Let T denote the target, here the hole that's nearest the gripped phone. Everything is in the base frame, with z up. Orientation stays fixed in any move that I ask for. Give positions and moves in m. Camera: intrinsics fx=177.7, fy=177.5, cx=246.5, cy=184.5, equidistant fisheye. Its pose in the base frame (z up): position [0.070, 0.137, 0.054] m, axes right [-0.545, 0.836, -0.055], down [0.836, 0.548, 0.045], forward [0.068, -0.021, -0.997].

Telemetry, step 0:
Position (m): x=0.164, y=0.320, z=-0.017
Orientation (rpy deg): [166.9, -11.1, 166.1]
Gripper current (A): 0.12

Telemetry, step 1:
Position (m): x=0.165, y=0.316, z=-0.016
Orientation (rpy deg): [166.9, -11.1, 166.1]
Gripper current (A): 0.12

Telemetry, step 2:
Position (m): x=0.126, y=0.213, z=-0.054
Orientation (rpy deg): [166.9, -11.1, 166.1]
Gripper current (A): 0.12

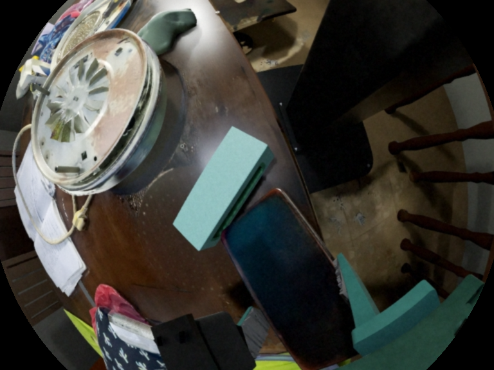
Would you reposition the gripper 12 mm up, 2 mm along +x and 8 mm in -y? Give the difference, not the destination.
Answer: x=0.002, y=-0.008, z=0.012

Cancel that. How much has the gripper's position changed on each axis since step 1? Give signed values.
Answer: x=-0.039, y=-0.103, z=-0.038

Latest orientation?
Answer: [166.9, -11.1, 166.1]
